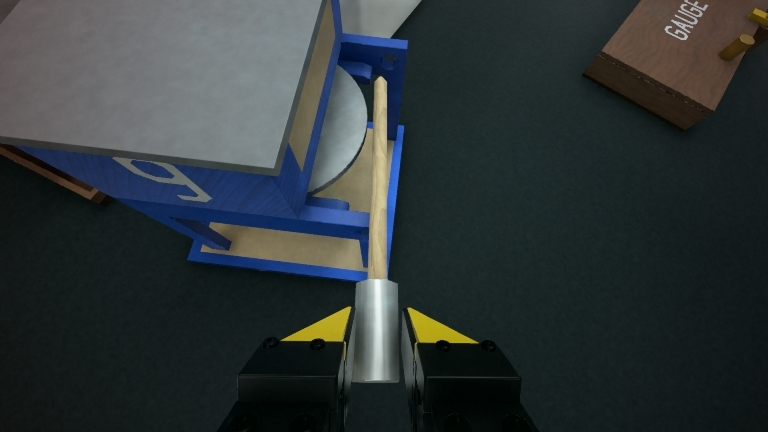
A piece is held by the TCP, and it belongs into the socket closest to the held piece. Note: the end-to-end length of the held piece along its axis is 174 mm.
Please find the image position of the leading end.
x=380, y=78
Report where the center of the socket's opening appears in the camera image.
x=389, y=62
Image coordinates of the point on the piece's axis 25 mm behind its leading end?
x=380, y=104
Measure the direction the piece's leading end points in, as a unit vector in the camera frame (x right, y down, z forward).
[0.01, -0.86, 0.51]
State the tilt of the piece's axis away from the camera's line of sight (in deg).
35
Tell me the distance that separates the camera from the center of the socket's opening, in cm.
22.3 cm
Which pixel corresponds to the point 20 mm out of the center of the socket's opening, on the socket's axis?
x=385, y=85
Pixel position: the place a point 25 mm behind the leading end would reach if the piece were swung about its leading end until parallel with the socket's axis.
x=376, y=109
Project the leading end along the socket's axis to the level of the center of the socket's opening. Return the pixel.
x=383, y=64
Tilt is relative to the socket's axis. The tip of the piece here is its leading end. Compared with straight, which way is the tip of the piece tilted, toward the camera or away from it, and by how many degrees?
Away from the camera, 11°
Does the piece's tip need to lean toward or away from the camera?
It needs to lean toward the camera.
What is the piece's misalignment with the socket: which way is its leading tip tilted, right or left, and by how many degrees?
Left, 5 degrees
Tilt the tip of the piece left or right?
Right
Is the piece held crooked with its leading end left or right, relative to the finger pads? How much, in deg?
0°
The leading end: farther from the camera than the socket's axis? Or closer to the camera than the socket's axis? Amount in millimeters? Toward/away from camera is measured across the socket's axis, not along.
3 mm farther
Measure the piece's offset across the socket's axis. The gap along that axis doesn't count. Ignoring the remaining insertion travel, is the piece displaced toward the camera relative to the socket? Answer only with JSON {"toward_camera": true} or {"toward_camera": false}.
{"toward_camera": false}
